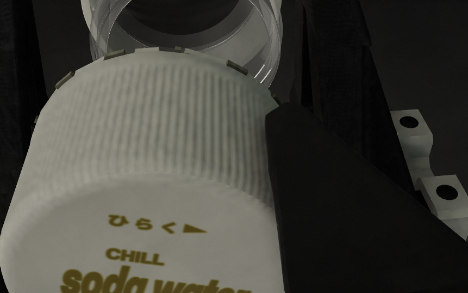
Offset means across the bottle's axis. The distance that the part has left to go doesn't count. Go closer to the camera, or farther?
Closer.
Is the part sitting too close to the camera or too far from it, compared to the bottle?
Too far
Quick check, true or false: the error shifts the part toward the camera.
False
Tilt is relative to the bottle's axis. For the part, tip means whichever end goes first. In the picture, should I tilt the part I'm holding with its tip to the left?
Yes
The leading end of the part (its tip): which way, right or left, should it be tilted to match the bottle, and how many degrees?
Left, 5°
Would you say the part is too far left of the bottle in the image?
Yes
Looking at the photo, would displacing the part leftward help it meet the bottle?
No
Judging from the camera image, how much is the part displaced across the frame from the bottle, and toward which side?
4 mm toward the left
